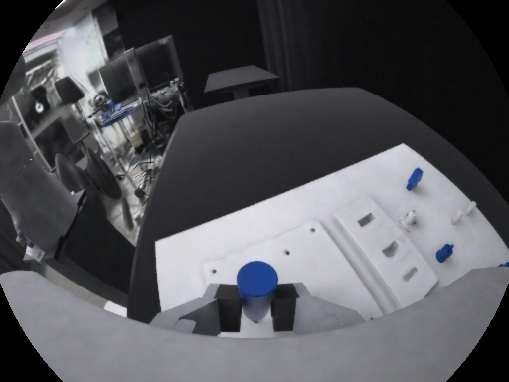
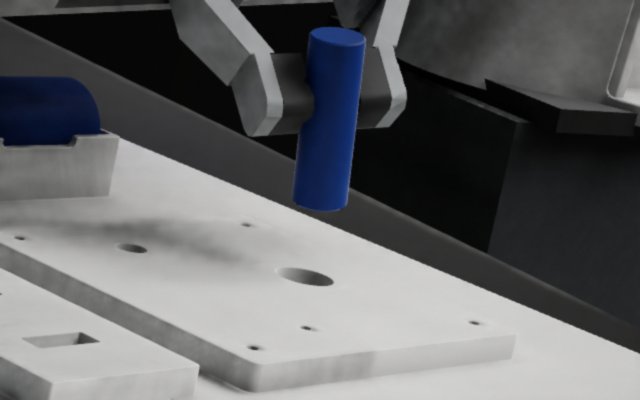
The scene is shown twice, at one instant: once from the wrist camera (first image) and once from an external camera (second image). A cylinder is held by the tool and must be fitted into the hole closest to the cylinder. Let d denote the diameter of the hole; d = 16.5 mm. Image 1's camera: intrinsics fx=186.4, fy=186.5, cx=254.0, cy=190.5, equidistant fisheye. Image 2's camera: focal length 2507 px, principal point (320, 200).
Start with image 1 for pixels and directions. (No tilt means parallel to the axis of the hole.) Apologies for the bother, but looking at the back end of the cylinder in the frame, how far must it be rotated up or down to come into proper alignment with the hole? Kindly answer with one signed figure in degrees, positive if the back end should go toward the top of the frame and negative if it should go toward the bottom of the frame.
-5°
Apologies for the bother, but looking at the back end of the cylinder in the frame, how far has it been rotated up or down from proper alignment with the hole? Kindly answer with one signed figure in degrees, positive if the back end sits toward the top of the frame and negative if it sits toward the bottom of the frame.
+5°
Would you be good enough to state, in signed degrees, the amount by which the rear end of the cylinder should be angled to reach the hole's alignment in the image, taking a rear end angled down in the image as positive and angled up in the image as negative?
+5°
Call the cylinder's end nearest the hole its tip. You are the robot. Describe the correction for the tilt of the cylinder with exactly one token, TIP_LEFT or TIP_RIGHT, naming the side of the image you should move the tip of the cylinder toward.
TIP_RIGHT
